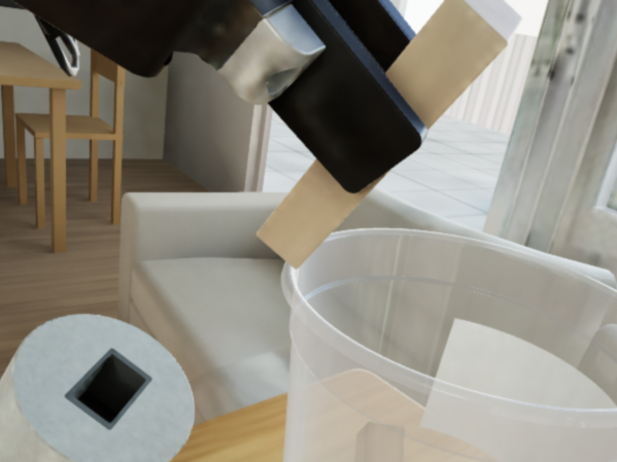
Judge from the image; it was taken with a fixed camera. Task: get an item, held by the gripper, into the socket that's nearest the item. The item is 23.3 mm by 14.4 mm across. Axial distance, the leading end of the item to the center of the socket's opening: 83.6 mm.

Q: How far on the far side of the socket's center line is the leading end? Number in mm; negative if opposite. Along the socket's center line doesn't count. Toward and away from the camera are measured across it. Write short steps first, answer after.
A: Leading end at (292, 232), socket at (111, 386)
Gap along the axis ≈ 83.6 mm
Pushed straight in, it lands at (158, 398)
Its miss has a component of 18.3 px away from the camera
Scale that way ≈ 2.28 px/mm
Offset = 18.3 / 2.28 = 8.0 mm
Final answer: 8.0
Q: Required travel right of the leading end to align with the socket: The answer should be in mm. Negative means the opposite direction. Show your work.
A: Leading end at (292, 232), socket at (111, 386)
Gap along the axis ≈ 83.6 mm
Pushed straight in, it lands at (158, 398)
Its miss has a component of 44.1 px right
Scale that way ≈ 2.97 px/mm
Offset = 44.1 / 2.97 = 14.8 mm
Final answer: -14.8
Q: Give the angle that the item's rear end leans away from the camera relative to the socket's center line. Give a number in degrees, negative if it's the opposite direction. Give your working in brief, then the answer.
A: If it were straight, the item would be seen about 62° from end-on
It's seen about 52° from end-on
Its rear end leans 62 - 52 = 10° towards the camera, so its leading end points away from the camera
Final answer: -10
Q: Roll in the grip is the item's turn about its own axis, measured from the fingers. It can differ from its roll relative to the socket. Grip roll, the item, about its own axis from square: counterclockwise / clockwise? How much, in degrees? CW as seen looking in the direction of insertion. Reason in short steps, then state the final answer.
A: Across its leading end, its midline runs from (273, 215) to (312, 250)
Square in the fingers, that would run from (272, 216) to (312, 249)
So it's rolled about 2° clockwise
Final answer: Clockwise, 2°
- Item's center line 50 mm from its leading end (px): (409, 99)
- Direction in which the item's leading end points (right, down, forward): [-0.54, 0.53, 0.65]
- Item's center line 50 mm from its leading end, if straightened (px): (412, 86)
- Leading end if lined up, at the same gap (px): (240, 210)
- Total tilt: 10°
